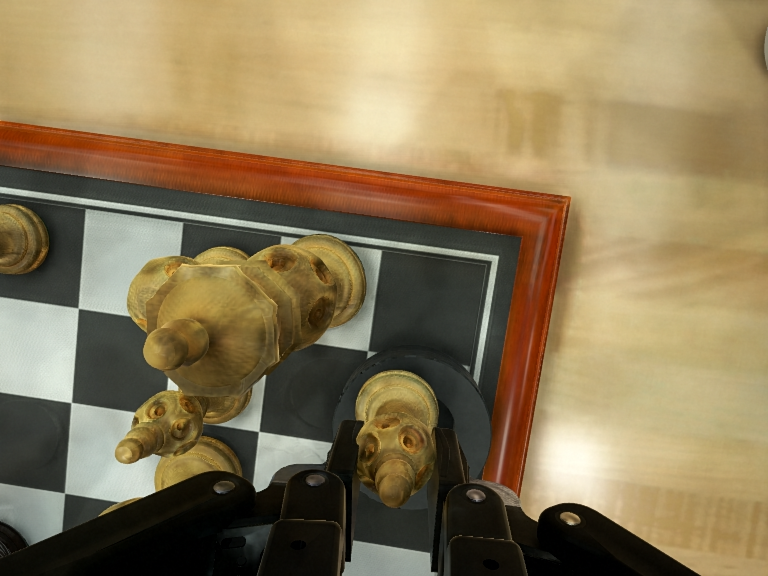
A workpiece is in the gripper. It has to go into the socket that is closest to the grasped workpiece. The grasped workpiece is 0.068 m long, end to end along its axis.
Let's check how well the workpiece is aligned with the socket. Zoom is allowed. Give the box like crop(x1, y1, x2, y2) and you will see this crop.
crop(230, 240, 550, 560)
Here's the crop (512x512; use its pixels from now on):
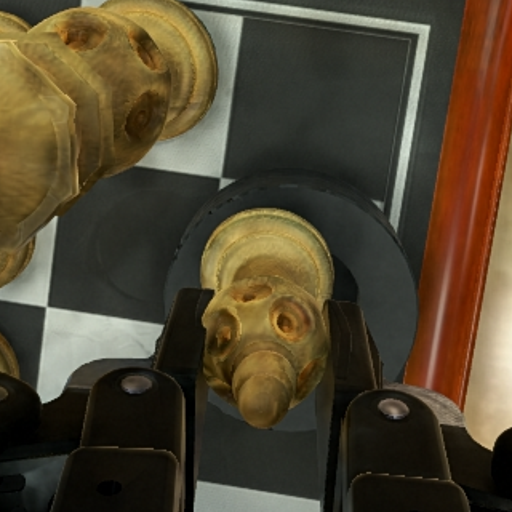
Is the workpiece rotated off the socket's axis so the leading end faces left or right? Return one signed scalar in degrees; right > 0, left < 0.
-1.0
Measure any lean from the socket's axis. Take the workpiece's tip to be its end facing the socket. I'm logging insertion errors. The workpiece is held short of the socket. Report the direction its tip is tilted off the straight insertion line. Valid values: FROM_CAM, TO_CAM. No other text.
FROM_CAM
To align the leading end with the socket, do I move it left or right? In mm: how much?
right, 5.6 mm
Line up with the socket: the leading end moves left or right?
right
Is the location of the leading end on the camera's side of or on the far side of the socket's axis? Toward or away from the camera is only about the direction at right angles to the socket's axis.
camera's side
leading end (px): (266, 271)
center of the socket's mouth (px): (290, 311)
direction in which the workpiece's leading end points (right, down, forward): [0.03, -0.05, 1.00]
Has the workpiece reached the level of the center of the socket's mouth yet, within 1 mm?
no
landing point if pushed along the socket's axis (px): (267, 259)
